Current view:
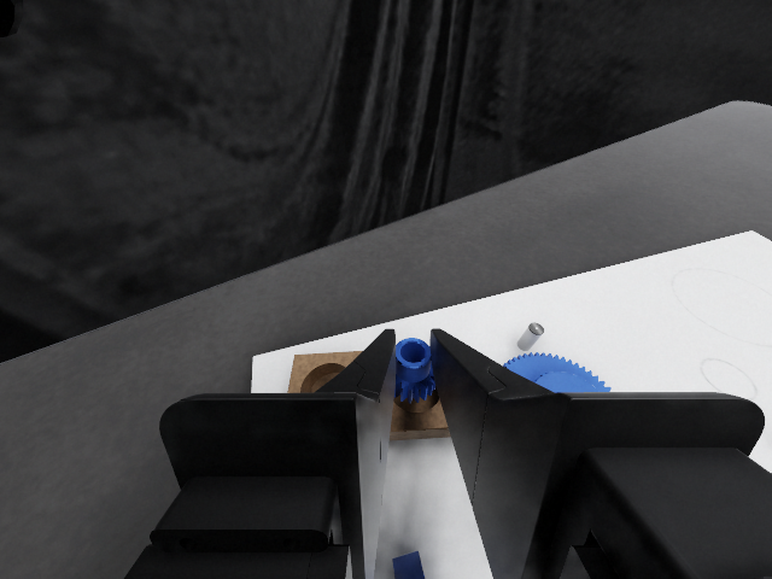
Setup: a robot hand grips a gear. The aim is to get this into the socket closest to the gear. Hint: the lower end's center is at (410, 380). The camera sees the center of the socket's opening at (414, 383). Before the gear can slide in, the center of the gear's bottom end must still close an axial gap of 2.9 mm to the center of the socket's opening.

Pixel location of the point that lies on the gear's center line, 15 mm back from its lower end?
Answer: (412, 360)
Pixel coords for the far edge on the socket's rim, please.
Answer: (417, 358)
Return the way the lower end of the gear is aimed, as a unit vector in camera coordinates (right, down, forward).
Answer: [0.02, 0.78, 0.62]
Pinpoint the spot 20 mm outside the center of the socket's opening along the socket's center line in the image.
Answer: (417, 365)
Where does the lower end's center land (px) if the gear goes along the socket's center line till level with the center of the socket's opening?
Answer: (410, 382)
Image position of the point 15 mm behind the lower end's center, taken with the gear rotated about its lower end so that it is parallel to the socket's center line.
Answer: (412, 366)
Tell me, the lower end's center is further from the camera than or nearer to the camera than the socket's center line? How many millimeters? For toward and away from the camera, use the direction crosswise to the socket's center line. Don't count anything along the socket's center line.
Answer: 0.2 mm further
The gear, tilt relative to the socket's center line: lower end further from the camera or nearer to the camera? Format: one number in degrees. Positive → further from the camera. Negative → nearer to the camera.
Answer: -11.7
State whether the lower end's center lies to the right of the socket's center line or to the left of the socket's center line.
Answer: left
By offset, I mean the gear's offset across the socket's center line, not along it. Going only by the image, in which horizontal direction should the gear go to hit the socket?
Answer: Rightward
